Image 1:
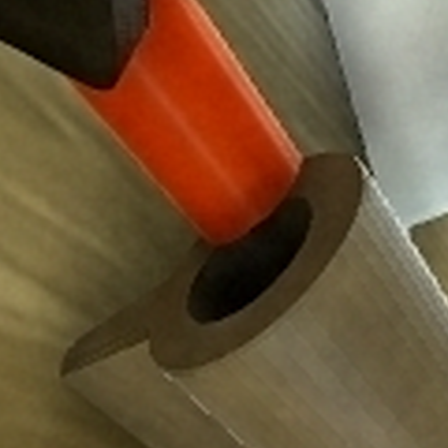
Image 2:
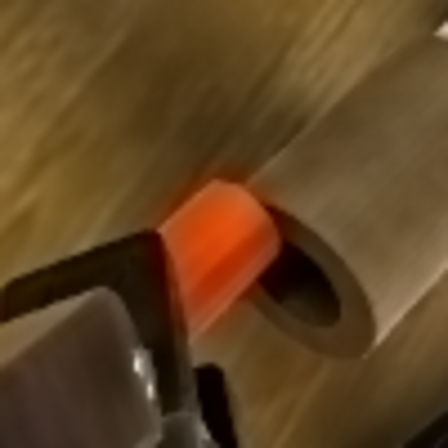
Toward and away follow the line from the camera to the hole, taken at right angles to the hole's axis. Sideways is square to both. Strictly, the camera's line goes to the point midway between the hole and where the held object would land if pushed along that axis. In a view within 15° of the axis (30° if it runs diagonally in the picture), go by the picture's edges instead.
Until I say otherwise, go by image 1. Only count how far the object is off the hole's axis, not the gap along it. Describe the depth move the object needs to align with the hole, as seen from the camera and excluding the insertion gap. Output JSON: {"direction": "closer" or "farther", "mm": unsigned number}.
{"direction": "closer", "mm": 10.5}
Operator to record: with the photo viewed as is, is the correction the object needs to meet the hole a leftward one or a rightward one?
Leftward
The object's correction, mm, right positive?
-4.6 mm
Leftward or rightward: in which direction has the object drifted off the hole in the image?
Rightward
